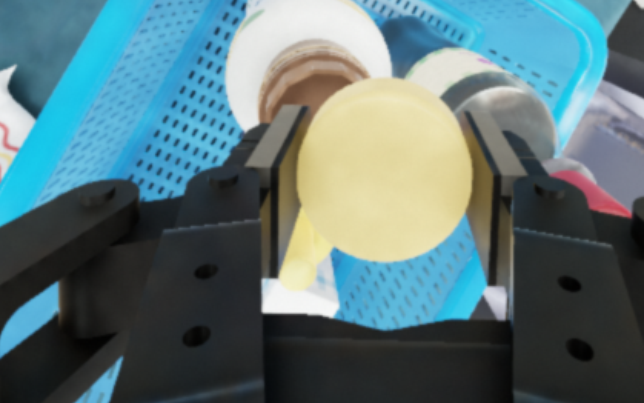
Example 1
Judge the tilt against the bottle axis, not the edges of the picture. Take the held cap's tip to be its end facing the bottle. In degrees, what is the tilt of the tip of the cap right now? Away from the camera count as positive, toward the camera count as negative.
+5.4°
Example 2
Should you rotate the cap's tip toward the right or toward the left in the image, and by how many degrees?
Toward the left, 12.4°
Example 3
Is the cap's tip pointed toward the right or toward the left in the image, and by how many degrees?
Toward the right, 12.4°
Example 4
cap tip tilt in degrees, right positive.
12.4
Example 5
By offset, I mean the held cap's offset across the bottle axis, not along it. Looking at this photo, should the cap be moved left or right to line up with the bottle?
It should be moved left.
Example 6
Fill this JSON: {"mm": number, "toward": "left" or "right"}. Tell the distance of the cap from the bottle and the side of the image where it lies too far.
{"mm": 13.0, "toward": "right"}
